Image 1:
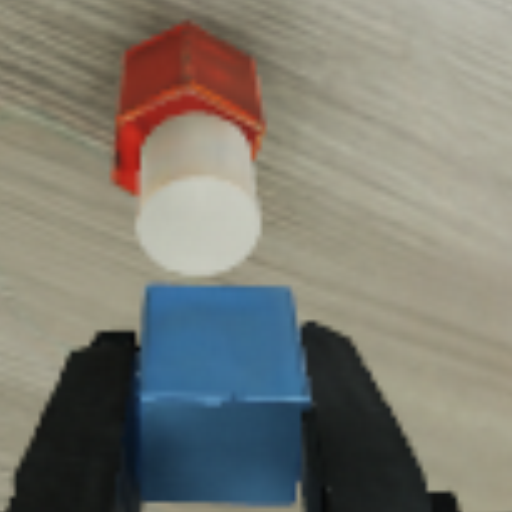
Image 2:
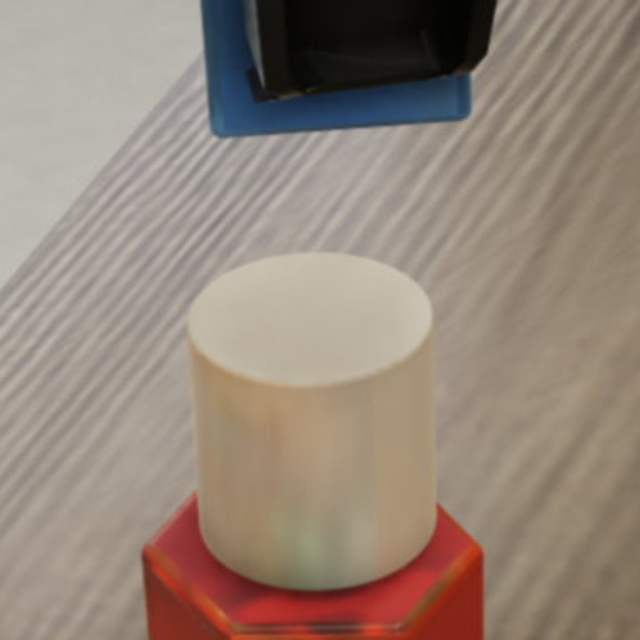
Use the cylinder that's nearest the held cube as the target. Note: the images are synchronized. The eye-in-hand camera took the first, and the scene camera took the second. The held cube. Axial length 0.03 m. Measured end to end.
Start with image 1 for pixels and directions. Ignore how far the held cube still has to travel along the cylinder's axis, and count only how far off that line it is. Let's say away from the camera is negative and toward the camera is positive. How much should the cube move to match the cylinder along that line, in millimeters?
+4 mm
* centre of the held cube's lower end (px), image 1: [215, 336]
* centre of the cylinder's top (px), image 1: [198, 229]
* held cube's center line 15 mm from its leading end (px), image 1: [217, 391]
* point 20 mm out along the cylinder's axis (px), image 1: [201, 286]
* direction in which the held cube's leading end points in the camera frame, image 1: [0.02, -0.54, 0.84]
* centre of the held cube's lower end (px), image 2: [334, 68]
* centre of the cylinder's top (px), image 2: [309, 314]
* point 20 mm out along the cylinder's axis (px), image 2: [303, 164]
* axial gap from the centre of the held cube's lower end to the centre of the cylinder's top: 30 mm
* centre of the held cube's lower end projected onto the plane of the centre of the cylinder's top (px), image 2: [342, 299]
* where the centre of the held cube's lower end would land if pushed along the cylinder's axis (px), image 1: [209, 243]

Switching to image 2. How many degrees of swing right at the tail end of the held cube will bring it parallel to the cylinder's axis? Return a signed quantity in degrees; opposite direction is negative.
1
